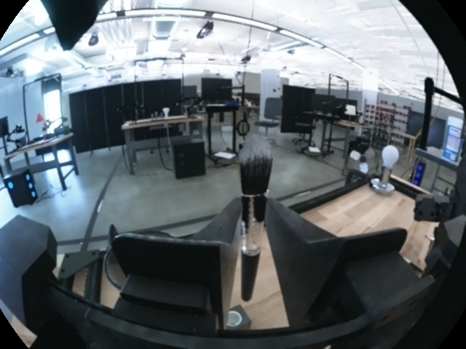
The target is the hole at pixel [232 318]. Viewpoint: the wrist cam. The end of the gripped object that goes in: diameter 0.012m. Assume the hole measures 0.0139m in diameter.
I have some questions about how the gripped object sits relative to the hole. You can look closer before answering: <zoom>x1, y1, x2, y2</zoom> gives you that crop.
<zoom>190, 249, 290, 349</zoom>
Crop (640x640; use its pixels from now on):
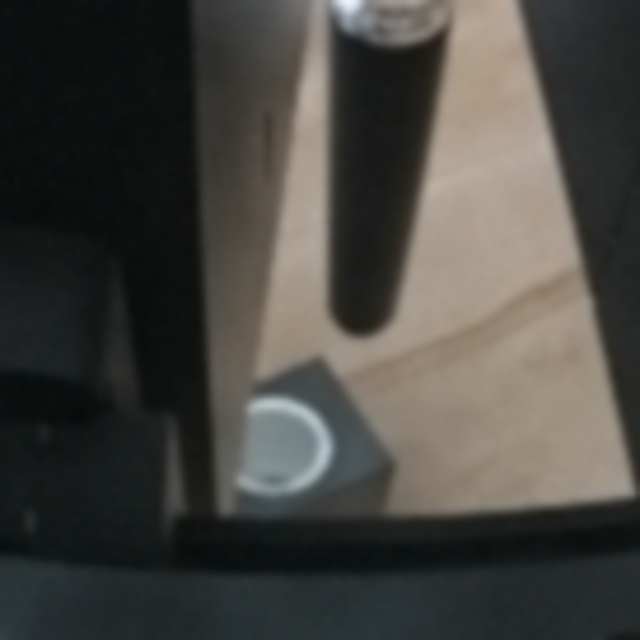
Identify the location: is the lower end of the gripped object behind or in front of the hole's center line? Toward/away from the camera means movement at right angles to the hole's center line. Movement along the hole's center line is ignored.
behind
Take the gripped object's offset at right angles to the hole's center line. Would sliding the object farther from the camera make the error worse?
Yes
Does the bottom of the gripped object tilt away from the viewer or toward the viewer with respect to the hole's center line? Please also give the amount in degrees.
away, 1°
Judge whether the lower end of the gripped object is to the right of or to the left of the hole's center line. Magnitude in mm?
right, 11.3 mm
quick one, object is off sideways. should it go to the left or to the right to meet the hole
to the left
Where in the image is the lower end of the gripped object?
(360, 321)
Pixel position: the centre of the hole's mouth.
(272, 445)
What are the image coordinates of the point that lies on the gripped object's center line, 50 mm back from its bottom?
(380, 131)
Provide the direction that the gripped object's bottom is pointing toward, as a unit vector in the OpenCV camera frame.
[0.00, 0.92, 0.39]
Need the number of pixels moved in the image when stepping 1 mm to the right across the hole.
6.8
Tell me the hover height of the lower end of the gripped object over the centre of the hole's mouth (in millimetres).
12.9 mm
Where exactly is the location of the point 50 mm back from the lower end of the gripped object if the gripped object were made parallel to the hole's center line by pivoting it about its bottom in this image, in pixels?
(385, 127)
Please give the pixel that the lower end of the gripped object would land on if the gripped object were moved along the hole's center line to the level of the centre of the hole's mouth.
(355, 357)
